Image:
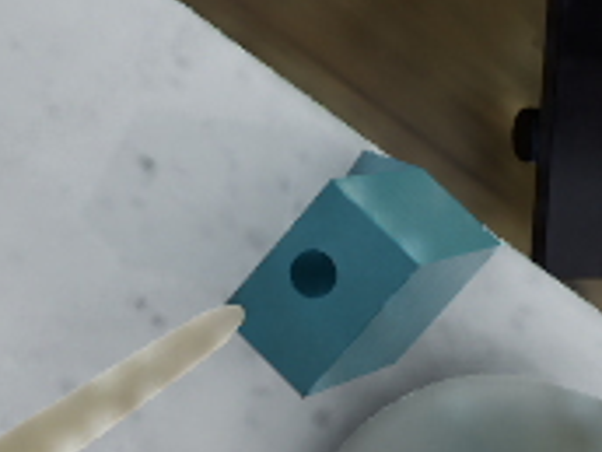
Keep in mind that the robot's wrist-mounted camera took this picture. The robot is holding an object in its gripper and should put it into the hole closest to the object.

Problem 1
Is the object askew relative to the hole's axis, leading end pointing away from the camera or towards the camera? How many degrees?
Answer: Away, 9°
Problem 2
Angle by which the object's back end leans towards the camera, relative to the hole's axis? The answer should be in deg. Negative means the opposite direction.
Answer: 9
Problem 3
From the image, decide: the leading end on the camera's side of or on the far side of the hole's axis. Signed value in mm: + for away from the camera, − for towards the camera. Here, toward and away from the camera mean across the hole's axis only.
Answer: -0.1
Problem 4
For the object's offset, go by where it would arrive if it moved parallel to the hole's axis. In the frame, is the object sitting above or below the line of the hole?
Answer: Below
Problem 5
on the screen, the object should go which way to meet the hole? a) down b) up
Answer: b
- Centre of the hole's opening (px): (313, 274)
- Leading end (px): (236, 313)
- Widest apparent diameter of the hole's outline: 50 px
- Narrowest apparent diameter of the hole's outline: 46 px
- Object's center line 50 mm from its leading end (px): (145, 373)
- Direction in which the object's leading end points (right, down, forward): [0.27, -0.14, 0.95]
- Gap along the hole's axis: 33.9 mm
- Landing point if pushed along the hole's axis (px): (318, 292)
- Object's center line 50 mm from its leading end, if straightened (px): (81, 352)
